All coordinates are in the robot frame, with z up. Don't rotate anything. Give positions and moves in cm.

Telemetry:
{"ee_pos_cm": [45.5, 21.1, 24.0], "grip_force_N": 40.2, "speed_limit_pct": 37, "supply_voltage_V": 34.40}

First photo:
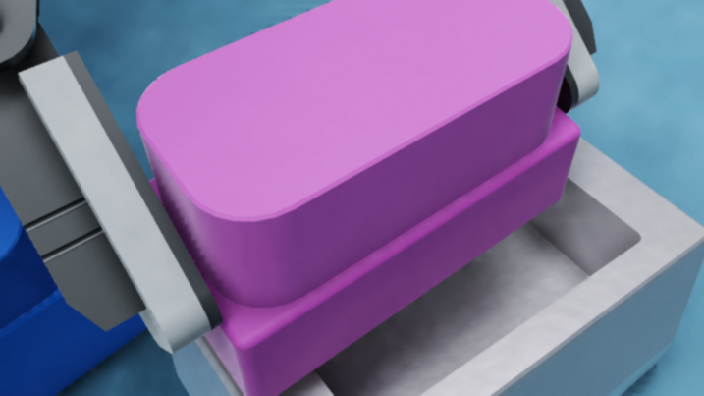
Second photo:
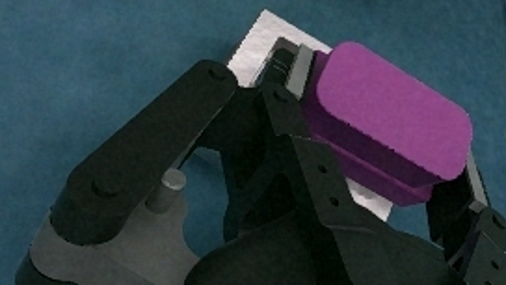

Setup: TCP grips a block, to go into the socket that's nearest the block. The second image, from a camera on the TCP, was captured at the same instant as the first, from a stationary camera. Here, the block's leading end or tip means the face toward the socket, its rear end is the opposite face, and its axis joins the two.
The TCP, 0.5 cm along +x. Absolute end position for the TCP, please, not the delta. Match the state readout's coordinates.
[46.0, 21.1, 24.0]
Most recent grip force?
40.2 N
